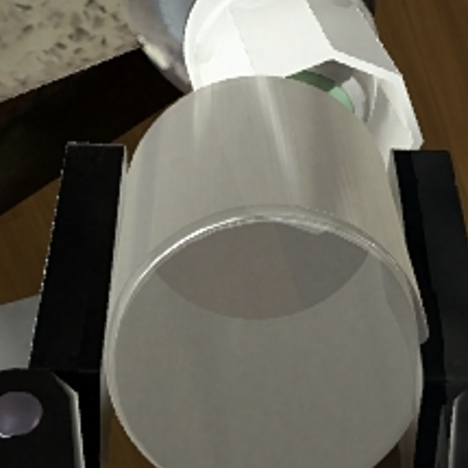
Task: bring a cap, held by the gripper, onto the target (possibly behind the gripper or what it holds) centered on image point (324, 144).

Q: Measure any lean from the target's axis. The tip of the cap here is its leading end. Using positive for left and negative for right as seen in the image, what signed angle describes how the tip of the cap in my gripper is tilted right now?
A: -5°
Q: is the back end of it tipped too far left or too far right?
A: left
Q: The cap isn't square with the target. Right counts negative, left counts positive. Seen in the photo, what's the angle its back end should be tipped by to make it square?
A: -5°
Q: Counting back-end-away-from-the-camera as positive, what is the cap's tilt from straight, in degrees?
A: -10 degrees
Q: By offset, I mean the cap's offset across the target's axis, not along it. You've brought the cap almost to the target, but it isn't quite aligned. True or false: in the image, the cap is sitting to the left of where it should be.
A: True
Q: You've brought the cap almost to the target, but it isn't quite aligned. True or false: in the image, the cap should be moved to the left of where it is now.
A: False
